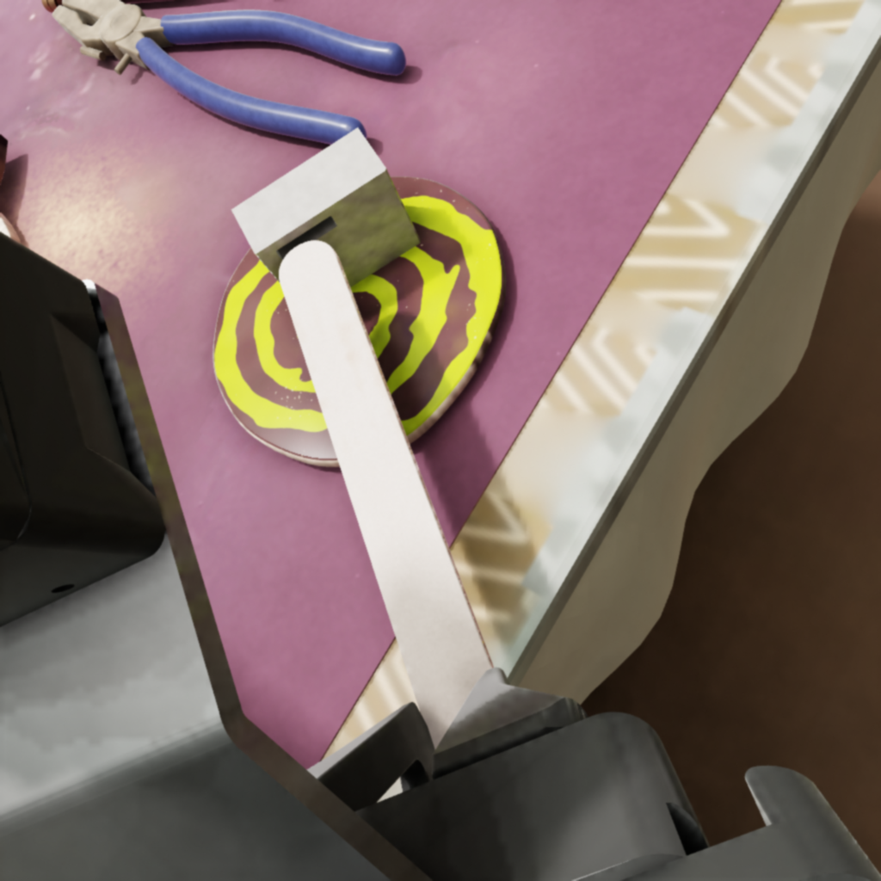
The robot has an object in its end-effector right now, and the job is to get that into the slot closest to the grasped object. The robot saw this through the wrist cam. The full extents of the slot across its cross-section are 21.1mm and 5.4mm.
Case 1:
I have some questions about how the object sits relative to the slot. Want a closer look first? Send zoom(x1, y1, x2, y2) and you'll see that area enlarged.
zoom(160, 150, 420, 410)
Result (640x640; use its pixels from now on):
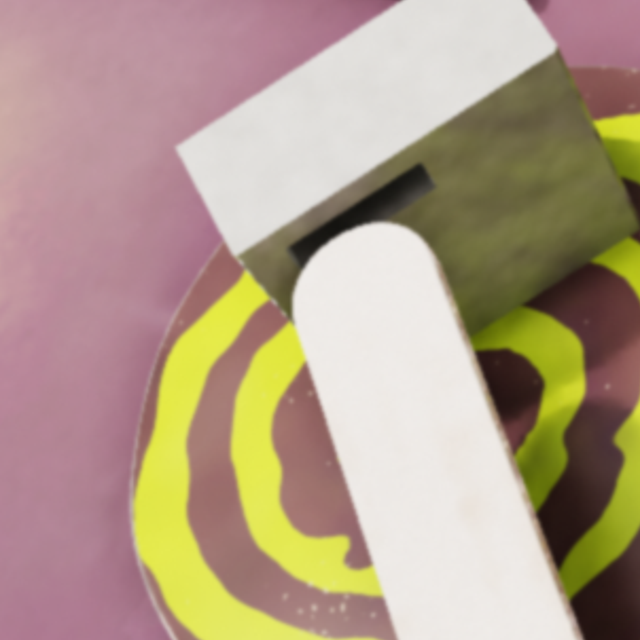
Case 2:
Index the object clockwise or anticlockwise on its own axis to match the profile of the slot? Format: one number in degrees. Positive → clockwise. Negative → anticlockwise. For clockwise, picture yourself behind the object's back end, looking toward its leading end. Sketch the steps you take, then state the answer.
Across its leading end, its midline runs from [312, 259] to [385, 221]
Matched to the slot, that would run from [312, 259] to [386, 222]
So it's rolled about 2° anticlockwise
=> 2
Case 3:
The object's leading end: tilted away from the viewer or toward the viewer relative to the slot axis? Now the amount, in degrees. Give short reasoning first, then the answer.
If it were straight, the object would be seen about 47° from end-on
It's seen about 48° from end-on
Its back end leans 48 - 47 = 1° away from the viewer, so its leading end points toward the viewer
=> toward, 1 deg
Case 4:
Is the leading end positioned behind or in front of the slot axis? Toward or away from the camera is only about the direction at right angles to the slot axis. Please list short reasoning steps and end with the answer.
Leading end at [349, 240], slot at [361, 218]
Gap along the axis ≈ 4.2 mm
Pushed straight in, it lands at [336, 219]
Its miss has a component of 11.0 px toward the viewer
Scale that way ≈ 5.62 px/mm
Offset = 11.0 / 5.62 = 2.0 mm
=> in front
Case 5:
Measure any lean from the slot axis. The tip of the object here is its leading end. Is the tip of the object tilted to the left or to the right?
The tip is tilted to the right.
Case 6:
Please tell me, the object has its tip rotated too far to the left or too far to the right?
Too far to the right.
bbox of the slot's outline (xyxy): [283, 161, 437, 273]
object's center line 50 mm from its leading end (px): [459, 554]
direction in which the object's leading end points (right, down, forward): [-0.34, -0.84, 0.42]
